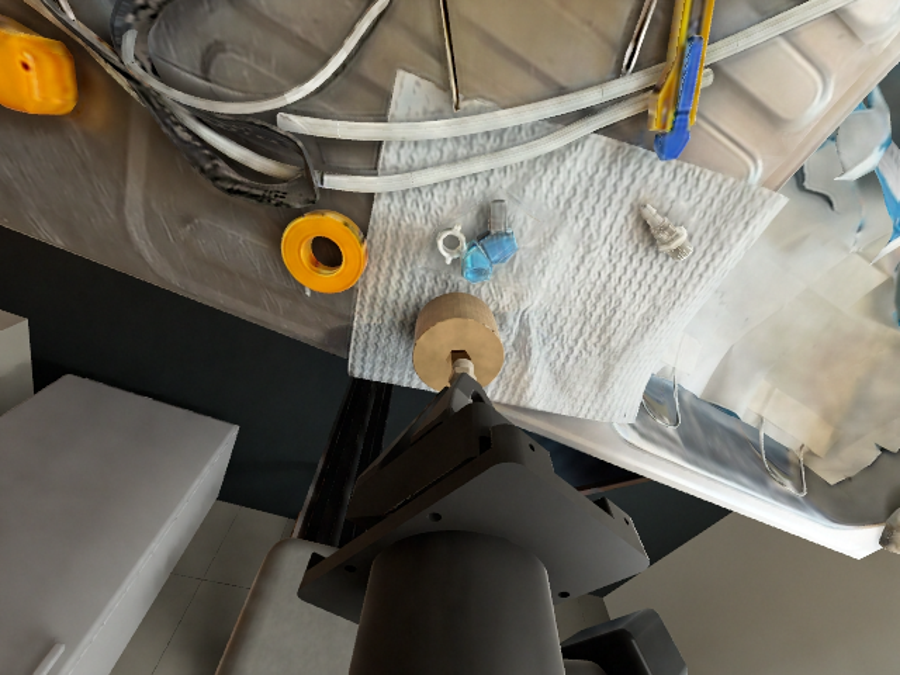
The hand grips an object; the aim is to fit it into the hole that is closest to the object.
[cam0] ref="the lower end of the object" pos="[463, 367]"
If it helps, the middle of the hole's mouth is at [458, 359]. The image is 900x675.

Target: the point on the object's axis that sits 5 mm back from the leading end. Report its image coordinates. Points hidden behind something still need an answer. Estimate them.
[462, 371]
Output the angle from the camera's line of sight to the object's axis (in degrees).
33
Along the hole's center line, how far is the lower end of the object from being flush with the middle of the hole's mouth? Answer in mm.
16.9 mm
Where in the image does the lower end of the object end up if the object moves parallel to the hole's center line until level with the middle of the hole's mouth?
[461, 352]
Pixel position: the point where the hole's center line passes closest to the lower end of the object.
[459, 374]
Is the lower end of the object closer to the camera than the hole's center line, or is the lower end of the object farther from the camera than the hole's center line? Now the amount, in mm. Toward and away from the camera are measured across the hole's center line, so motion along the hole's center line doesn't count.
5.4 mm closer
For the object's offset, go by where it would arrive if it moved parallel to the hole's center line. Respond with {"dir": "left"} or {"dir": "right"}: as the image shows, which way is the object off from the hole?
{"dir": "right"}
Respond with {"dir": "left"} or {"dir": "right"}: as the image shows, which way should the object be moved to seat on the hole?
{"dir": "left"}
